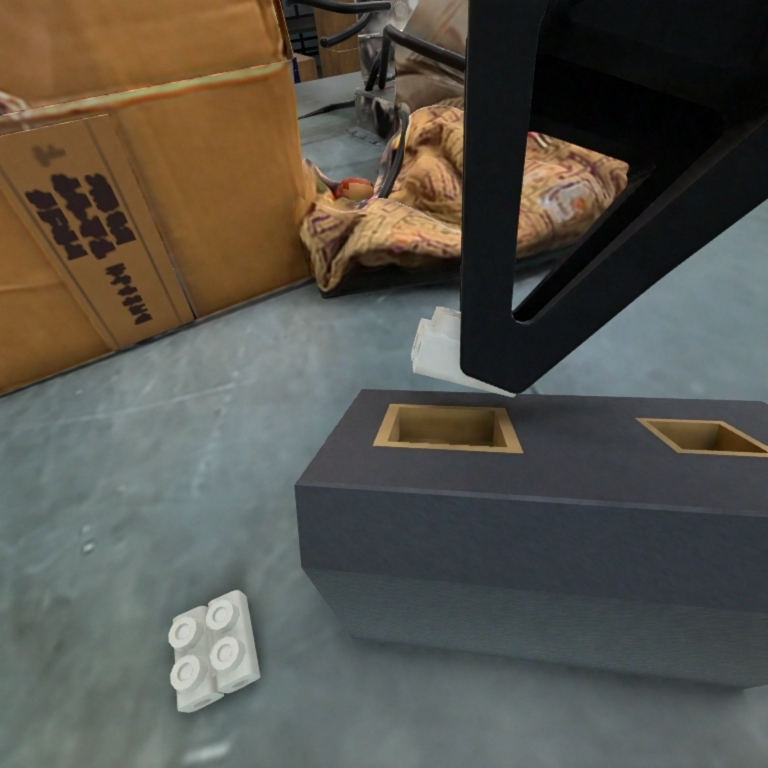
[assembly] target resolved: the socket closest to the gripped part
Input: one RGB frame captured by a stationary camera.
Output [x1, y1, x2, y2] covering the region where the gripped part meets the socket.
[340, 320, 570, 550]
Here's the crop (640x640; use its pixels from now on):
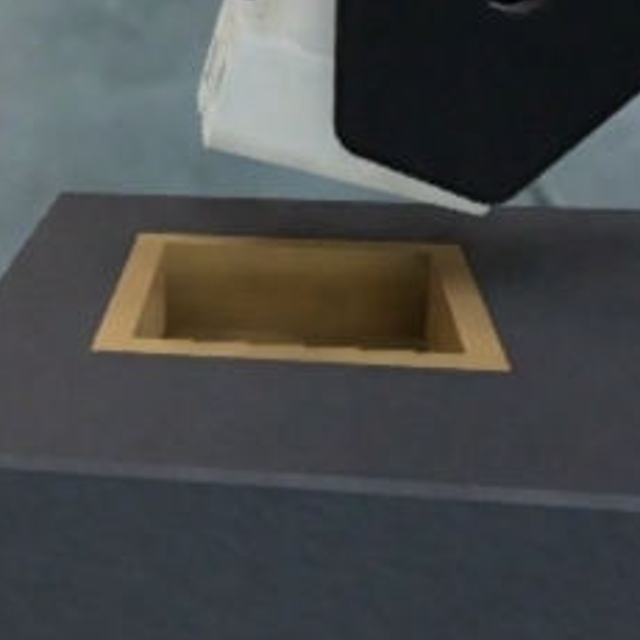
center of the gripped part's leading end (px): [327, 152]
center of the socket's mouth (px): [295, 291]
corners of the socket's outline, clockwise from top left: [164, 242], [431, 252], [466, 354], [131, 337]
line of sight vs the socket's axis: 68.2°
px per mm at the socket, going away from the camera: 4.4
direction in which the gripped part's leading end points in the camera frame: [-0.24, 0.92, 0.30]
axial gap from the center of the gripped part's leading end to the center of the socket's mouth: 9 mm
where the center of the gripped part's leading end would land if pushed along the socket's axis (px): [323, 251]
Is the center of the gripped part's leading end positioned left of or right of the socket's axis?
right
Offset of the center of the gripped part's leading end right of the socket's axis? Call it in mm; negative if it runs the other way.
2
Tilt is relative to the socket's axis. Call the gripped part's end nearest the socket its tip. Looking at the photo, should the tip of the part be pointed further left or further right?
It should be pointed further right.
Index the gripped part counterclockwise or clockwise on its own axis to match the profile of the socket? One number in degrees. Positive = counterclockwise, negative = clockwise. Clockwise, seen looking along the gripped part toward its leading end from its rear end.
-7.1
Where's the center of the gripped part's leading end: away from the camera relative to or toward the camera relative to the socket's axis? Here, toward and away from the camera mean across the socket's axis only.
away
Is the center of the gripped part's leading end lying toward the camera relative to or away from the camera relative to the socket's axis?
away
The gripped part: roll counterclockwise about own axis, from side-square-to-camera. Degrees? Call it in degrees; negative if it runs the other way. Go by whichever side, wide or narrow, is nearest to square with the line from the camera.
12.8
